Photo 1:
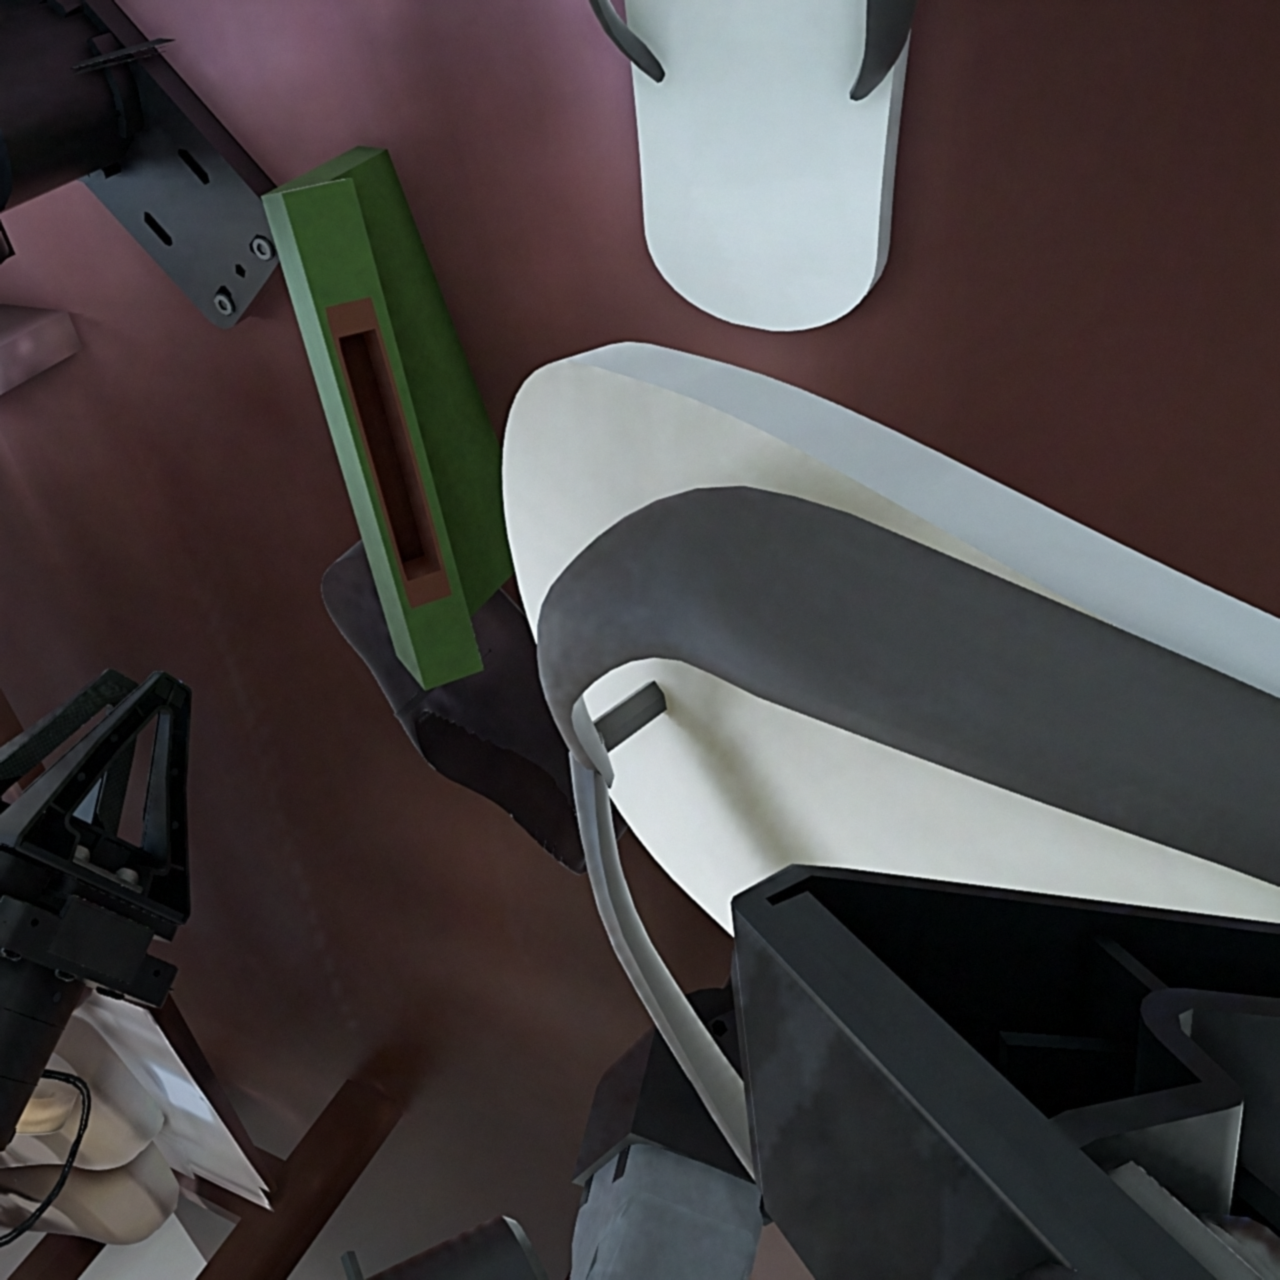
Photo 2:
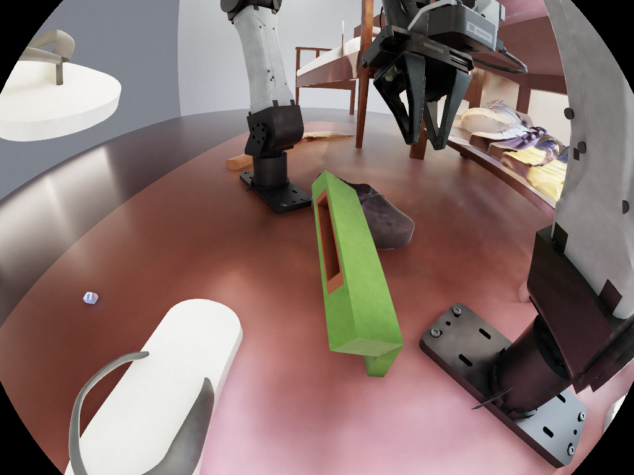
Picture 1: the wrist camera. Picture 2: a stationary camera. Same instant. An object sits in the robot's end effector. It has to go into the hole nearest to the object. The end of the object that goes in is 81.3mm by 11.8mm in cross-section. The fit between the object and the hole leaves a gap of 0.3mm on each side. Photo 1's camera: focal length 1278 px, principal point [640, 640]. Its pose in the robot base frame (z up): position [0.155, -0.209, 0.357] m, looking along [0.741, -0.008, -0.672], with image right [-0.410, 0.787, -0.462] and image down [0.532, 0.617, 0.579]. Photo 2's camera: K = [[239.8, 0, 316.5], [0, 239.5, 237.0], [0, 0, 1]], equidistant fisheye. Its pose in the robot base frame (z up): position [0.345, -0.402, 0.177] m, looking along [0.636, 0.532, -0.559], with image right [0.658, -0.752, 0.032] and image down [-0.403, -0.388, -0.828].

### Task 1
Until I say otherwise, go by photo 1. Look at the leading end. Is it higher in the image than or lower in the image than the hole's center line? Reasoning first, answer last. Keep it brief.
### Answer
Leading end at [539, 560], hole at [392, 458]
Gap along the axis ≈ 173.4 mm
Pushed straight in, it lands at [357, 437]
Its miss has a component of 23.8 px toward the top of the picture
Scale that way ≈ 3.11 px/mm
Offset = 23.8 / 3.11 = 7.7 mm
Final answer: Higher
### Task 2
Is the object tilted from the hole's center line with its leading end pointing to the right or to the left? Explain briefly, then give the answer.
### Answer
Leading end at [539, 560]
50 mm back along its center line: [669, 640]
If it were straight, that would be at [639, 627]
The difference has a component of 31.6 px to the right
At about 5.46 px/mm, that's 31.6 / 5.46 = 5.8 mm
Its rear end leans asin(5.8 / 50) = 7° that way, so its leading end points to the left
Final answer: Left
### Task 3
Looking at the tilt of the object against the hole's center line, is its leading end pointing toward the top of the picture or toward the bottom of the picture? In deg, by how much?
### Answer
4° up
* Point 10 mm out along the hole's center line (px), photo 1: [399, 463]
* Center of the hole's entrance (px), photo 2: [326, 232]
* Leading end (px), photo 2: [100, 114]
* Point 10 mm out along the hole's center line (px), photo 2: [316, 226]
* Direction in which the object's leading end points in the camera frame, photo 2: [0.85, 0.39, 0.35]
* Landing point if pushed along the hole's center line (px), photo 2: [336, 233]
